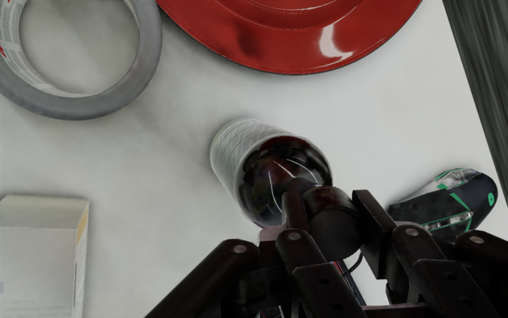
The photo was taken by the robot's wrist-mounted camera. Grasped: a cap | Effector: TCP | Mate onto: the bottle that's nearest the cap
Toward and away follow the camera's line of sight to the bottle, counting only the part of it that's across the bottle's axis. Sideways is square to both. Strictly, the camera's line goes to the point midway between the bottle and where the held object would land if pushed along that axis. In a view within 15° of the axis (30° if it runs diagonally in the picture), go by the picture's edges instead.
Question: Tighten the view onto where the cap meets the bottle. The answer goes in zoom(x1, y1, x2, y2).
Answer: zoom(260, 150, 390, 280)
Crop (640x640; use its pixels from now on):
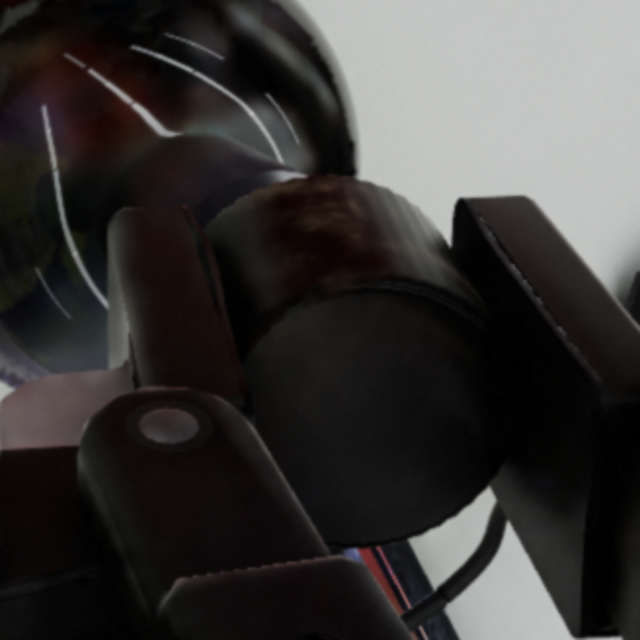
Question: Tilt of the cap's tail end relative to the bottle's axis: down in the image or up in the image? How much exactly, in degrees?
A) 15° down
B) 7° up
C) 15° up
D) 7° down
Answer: A
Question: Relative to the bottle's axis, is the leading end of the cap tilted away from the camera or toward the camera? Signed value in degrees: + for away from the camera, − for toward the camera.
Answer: 7
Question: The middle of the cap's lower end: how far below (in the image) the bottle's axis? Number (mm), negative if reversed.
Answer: -0.9
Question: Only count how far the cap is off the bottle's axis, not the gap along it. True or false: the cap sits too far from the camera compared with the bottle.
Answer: False
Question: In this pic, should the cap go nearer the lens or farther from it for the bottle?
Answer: Farther
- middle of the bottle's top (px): [263, 278]
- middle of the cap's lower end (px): [312, 304]
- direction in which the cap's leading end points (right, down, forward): [-0.03, -0.35, 0.94]
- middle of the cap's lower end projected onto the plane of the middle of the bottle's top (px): [259, 263]
